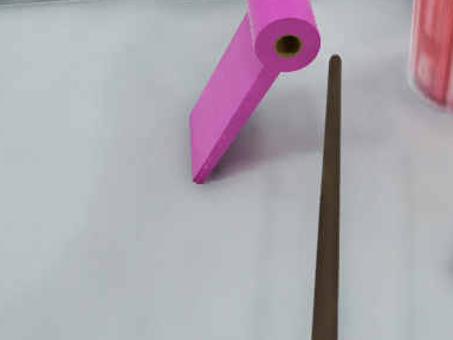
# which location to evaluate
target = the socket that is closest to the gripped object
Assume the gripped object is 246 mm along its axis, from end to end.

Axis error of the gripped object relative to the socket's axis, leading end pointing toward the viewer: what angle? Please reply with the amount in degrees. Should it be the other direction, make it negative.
+3
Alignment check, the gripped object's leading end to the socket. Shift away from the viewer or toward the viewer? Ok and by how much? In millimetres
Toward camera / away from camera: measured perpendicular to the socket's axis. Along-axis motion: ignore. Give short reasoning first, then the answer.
Leading end at [335, 57], socket at [288, 45]
Gap along the axis ≈ 8.2 mm
Pushed straight in, it lands at [330, 42]
Its miss has a component of 7.1 px away from the viewer
Scale that way ≈ 2.54 px/mm
Offset = 7.1 / 2.54 = 2.8 mm
So: 2.8 mm toward
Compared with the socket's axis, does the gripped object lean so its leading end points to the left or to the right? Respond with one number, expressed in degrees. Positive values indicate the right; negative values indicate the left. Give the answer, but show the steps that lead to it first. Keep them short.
Leading end at [335, 57]
50 mm back along its center line: [330, 186]
If it were straight, that would be at [370, 173]
The difference has a component of 42.4 px to the left
At about 3.78 px/mm, that's 42.4 / 3.78 = 11.2 mm
Its tail end leans asin(11.2 / 50) = 13° that way, so its leading end points to the right
So: +13
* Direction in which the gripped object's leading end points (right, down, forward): [0.02, -0.80, 0.60]
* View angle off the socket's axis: 37 degrees
